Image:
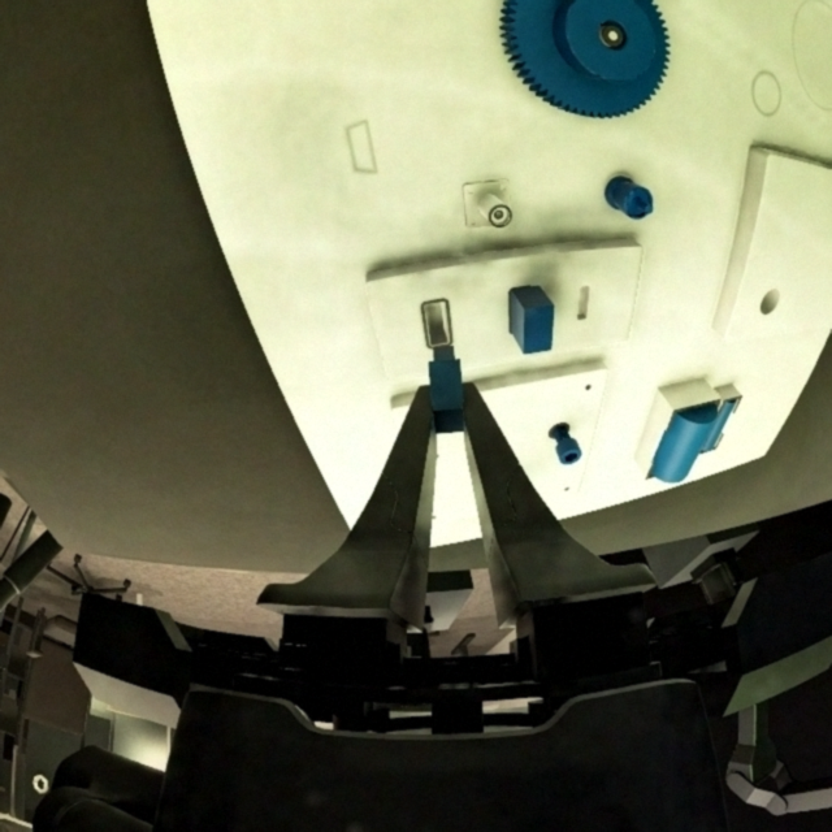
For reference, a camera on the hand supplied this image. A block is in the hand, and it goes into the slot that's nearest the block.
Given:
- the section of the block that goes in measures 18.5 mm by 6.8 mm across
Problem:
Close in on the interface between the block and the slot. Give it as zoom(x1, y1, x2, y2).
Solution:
zoom(330, 200, 560, 430)
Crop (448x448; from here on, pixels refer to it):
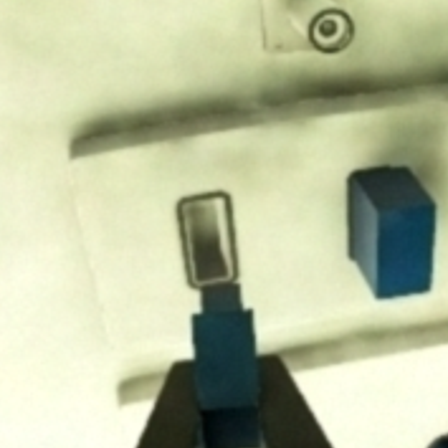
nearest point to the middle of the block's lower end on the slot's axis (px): [238, 336]
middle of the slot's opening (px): [208, 242]

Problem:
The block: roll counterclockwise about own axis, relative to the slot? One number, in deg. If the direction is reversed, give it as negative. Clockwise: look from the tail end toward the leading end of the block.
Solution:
0

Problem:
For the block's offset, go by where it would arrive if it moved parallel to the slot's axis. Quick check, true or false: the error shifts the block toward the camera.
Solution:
True

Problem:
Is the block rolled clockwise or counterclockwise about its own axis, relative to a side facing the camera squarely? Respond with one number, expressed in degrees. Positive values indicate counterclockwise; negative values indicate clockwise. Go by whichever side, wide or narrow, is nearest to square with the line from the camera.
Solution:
2

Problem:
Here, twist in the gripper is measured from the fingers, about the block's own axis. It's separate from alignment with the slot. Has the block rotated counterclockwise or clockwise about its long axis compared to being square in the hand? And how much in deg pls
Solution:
1 deg counterclockwise
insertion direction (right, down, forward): [-0.12, -0.69, 0.71]
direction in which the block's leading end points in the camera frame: [0.01, -0.69, 0.72]

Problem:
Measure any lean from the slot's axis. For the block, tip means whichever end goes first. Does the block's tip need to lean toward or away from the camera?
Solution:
It needs to lean toward the camera.

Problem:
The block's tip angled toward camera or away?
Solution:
away
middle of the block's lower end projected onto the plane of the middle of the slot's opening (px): [197, 234]

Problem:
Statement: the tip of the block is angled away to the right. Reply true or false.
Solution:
true
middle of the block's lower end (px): [225, 327]
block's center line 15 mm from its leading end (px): [228, 384]
